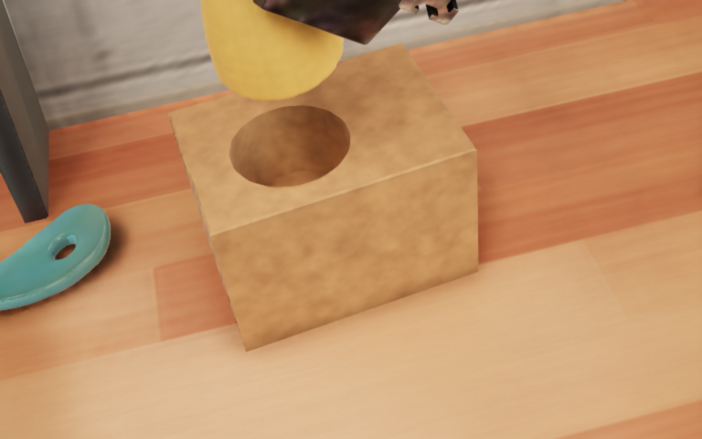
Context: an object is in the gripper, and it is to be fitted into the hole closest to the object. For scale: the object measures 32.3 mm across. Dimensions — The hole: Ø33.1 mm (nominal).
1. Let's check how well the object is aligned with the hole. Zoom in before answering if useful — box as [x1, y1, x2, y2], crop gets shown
[140, 0, 480, 340]
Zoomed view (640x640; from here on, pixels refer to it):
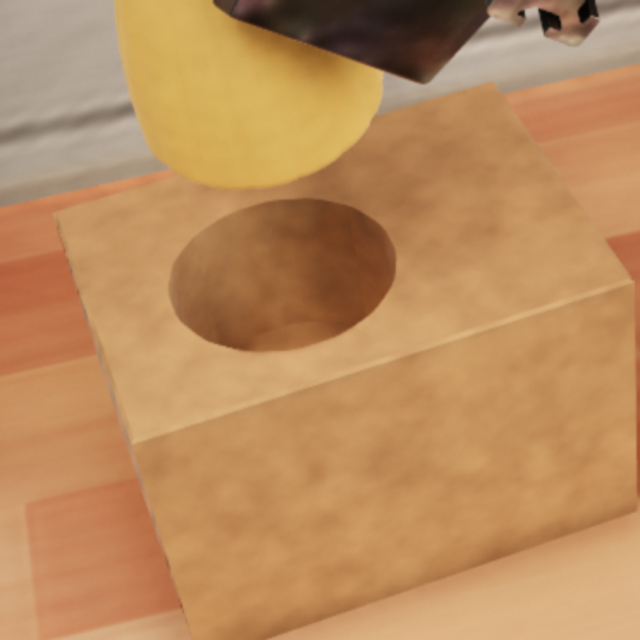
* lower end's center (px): (261, 95)
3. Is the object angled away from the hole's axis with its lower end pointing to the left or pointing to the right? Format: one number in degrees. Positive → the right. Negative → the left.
4
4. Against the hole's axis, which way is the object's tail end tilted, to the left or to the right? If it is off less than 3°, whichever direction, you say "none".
left
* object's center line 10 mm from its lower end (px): (244, 41)
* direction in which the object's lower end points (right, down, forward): [0.15, 0.53, 0.84]
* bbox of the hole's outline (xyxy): [168, 198, 396, 351]
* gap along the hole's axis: 32 mm
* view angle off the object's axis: 44°
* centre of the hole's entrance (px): (282, 271)
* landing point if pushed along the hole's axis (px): (297, 280)
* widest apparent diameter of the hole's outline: 229 px
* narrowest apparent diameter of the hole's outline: 149 px
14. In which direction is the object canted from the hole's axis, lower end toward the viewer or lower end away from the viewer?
away
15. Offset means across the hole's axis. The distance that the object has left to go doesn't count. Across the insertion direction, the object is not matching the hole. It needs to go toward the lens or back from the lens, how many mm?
Back from the lens, 3 mm.
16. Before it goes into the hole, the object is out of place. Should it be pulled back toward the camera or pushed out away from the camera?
Pushed out
